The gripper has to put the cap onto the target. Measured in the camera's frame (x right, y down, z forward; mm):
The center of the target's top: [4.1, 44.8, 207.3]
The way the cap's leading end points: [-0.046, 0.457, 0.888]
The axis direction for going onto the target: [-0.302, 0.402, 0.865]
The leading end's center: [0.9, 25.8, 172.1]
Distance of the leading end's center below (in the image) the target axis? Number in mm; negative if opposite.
-2

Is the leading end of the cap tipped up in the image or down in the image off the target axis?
down

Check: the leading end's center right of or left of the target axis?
left

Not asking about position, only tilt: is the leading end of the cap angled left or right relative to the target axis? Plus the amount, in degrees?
right, 15 degrees
